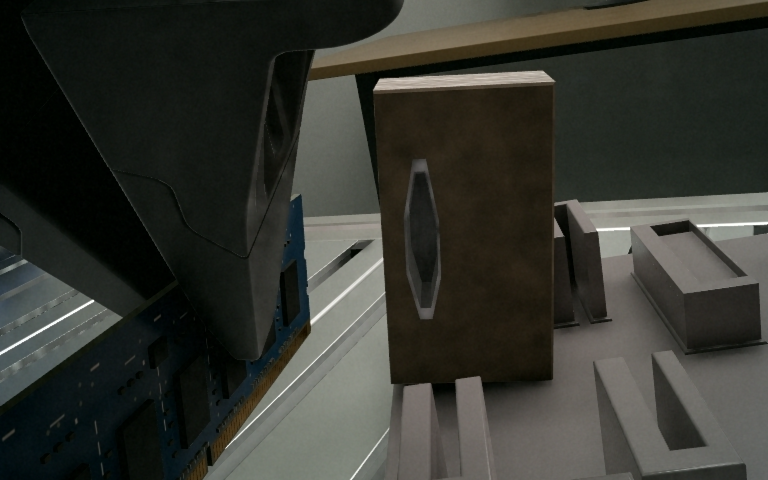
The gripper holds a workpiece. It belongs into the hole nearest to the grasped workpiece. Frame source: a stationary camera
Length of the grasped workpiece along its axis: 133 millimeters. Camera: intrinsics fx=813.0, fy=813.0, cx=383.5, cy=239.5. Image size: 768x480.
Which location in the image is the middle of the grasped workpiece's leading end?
[303, 264]
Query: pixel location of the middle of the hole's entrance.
[422, 241]
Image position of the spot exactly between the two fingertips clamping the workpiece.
[229, 343]
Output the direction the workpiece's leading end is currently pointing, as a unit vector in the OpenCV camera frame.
[0.19, -0.26, 0.95]
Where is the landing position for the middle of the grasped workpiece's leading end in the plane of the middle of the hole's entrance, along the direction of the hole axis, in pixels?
[318, 231]
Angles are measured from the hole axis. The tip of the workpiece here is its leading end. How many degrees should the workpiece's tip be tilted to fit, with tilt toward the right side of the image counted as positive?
-8°
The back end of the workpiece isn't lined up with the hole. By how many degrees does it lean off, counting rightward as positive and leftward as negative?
-8°
